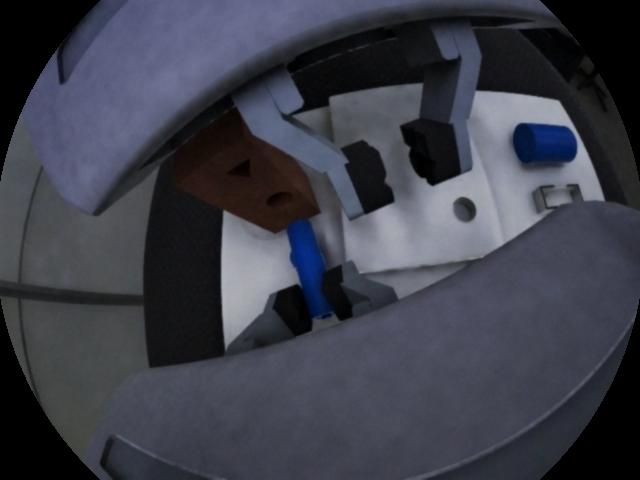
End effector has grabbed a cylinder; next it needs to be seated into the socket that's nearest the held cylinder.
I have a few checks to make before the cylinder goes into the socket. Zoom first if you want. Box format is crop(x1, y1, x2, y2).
crop(230, 190, 410, 370)
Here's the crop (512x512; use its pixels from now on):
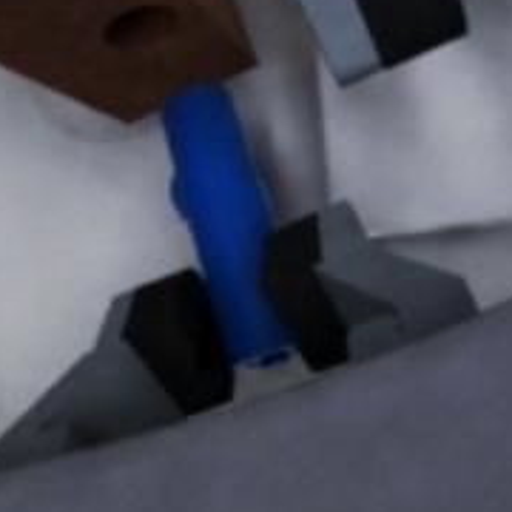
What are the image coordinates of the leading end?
(196, 104)
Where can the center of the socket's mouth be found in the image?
(142, 27)
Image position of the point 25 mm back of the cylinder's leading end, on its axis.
(231, 221)
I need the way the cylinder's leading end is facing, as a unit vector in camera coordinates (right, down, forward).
[-0.29, -0.84, 0.46]
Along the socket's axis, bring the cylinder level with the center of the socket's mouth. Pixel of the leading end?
(168, 18)
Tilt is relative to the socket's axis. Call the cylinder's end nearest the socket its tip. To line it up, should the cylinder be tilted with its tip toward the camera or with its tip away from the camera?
Tilt it 11.0° with its tip toward the camera.
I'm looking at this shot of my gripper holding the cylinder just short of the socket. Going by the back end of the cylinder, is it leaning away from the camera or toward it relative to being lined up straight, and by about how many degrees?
Toward the camera, 11.0°
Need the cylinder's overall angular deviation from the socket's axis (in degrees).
11.1
